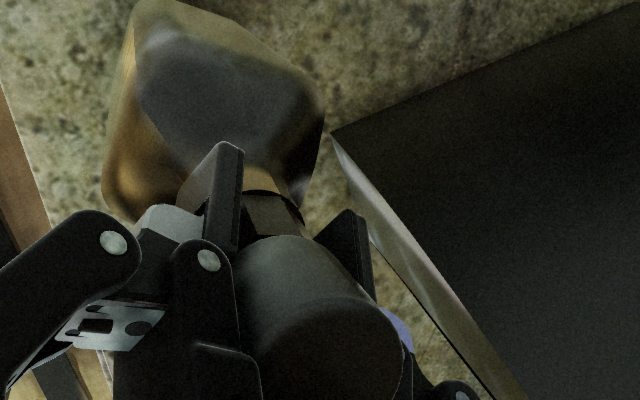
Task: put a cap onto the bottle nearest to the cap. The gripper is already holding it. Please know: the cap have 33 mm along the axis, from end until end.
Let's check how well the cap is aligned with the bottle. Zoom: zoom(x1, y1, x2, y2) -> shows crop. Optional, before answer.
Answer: zoom(160, 160, 400, 400)
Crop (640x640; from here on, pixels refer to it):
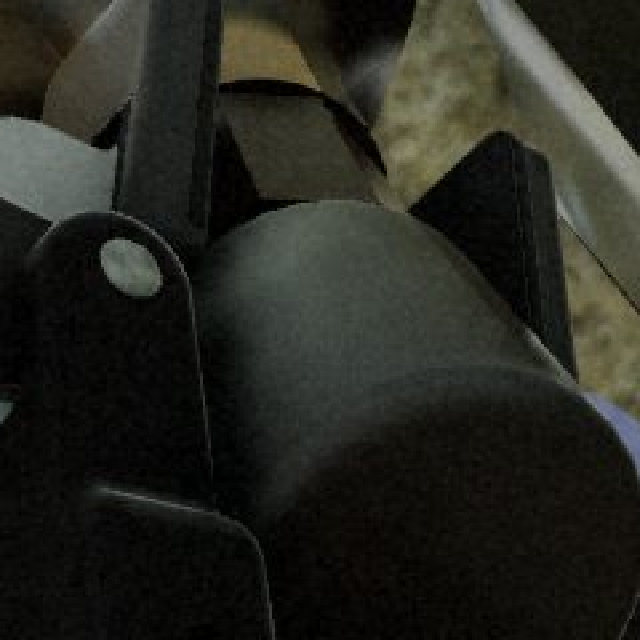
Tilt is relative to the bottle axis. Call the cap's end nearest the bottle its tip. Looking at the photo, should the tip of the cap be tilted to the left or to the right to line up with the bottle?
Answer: To the right.
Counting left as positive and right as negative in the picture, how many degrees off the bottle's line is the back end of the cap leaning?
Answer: -4°
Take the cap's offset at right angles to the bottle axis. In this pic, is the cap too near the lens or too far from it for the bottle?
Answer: Too far
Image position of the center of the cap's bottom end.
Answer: (313, 369)
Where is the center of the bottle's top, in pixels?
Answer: (303, 332)
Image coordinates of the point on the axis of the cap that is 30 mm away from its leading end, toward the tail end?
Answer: (430, 566)
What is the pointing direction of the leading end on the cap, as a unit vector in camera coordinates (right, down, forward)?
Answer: [-0.32, -0.31, 0.89]
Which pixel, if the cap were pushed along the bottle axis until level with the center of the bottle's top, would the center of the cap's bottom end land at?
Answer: (308, 358)
